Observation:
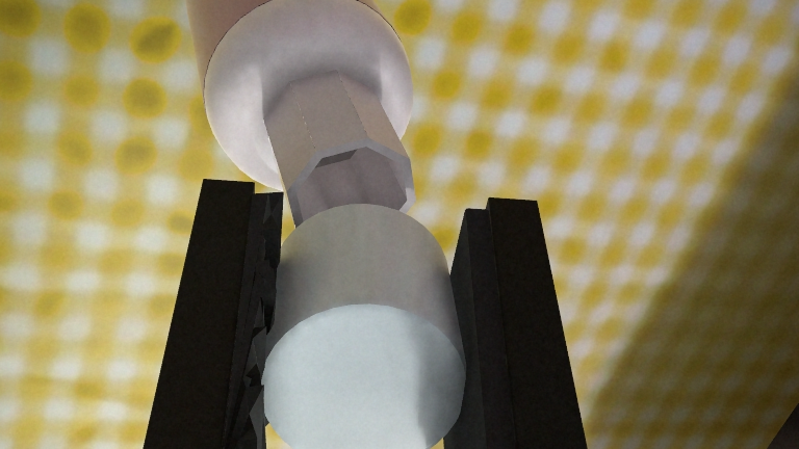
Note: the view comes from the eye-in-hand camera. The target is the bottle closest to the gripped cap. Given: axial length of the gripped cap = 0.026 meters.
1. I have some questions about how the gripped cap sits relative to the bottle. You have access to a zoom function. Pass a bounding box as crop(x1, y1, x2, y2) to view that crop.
crop(100, 19, 530, 449)
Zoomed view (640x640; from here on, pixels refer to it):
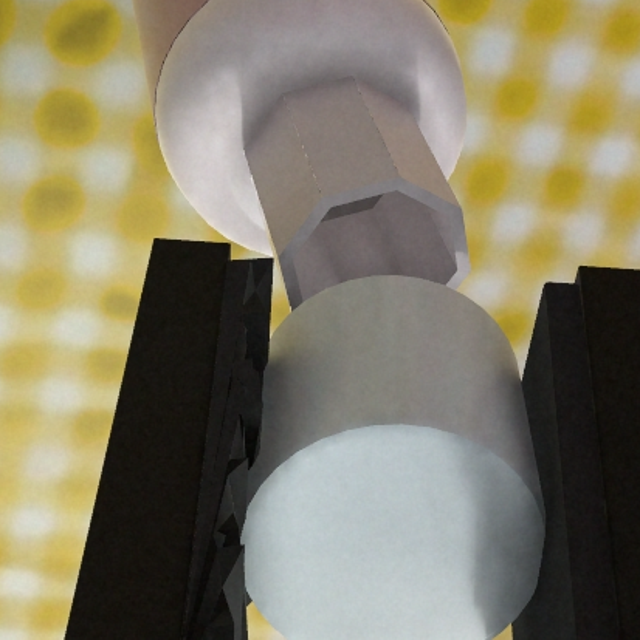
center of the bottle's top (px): (376, 266)
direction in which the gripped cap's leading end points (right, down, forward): [-0.05, -0.47, 0.88]
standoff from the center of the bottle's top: 12 mm
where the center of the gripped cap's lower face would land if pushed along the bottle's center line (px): (360, 318)
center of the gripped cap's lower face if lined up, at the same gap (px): (406, 337)
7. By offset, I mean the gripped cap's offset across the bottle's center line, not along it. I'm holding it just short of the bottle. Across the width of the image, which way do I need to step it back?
To the right.
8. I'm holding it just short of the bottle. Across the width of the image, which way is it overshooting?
To the left.
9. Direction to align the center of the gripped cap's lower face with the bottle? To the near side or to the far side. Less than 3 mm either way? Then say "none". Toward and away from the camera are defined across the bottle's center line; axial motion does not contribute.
near side
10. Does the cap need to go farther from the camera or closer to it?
Closer to the camera, by 5 mm.
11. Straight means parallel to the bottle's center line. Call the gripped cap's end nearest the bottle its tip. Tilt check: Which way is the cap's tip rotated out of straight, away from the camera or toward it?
The tip is rotated 12° away from the camera.
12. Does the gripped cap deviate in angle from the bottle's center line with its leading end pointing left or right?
right
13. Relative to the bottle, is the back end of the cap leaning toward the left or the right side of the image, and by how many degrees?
Toward the left side, 10 degrees
